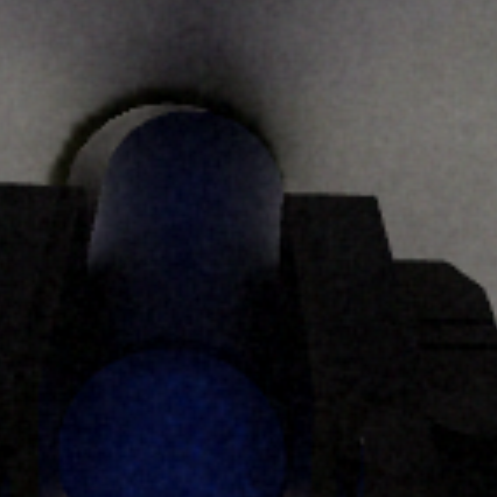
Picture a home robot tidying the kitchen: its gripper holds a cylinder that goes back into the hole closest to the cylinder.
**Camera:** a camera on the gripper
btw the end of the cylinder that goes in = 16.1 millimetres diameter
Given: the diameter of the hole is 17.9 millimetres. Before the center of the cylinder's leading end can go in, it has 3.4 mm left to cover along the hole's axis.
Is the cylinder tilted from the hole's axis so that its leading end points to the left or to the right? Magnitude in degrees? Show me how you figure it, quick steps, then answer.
Leading end at (193, 194)
30 mm back along its center line: (183, 333)
If it were straight, that would be at (222, 339)
The difference has a component of 37.6 px to the left
At about 13.62 px/mm, that's 37.6 / 13.62 = 2.8 mm
Its tail end leans asin(2.8 / 30) = 5° that way, so its leading end points to the right
Answer: Right, 5 degrees
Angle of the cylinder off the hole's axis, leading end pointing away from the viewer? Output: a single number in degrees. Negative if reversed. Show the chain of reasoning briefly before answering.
If it were straight, the cylinder would be seen about 21° from end-on
It's seen about 20° from end-on
Its tail end leans 21 - 20 = 1° toward the viewer, so its leading end points away from the viewer
Answer: 1
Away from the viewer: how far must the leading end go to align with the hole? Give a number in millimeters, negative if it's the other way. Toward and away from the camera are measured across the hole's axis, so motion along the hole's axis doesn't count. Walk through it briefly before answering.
Leading end at (193, 194), hole at (166, 200)
Gap along the axis ≈ 3.4 mm
Pushed straight in, it lands at (190, 181)
Its miss has a component of 14.5 px toward the viewer
Scale that way ≈ 10.57 px/mm
Offset = 14.5 / 10.57 = 1.4 mm
Answer: 1.4
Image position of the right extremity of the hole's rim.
(265, 182)
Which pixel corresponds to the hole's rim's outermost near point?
(148, 105)
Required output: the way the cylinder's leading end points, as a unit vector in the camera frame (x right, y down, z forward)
[0.05, -0.25, 0.97]
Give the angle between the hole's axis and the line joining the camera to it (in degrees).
21 degrees
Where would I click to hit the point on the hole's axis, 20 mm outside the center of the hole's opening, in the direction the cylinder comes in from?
(180, 289)
